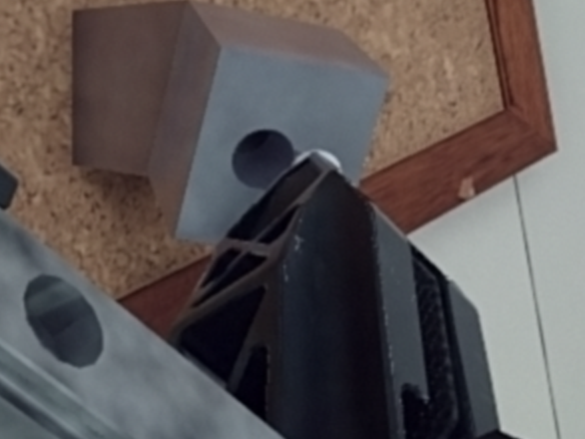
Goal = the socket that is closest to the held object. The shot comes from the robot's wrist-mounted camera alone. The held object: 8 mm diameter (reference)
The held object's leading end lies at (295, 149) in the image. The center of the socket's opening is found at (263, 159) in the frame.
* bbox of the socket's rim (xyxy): [231, 129, 294, 188]
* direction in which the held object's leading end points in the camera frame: [-0.27, -0.34, 0.90]
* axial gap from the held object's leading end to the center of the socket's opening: 0.0 cm
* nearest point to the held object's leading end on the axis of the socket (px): (263, 159)
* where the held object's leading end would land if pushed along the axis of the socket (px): (294, 149)
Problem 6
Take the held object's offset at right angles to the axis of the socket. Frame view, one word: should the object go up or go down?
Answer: down
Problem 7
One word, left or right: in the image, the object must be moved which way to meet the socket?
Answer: left
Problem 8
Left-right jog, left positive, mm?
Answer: 5 mm
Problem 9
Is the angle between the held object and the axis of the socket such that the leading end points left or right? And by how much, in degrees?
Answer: right, 1°
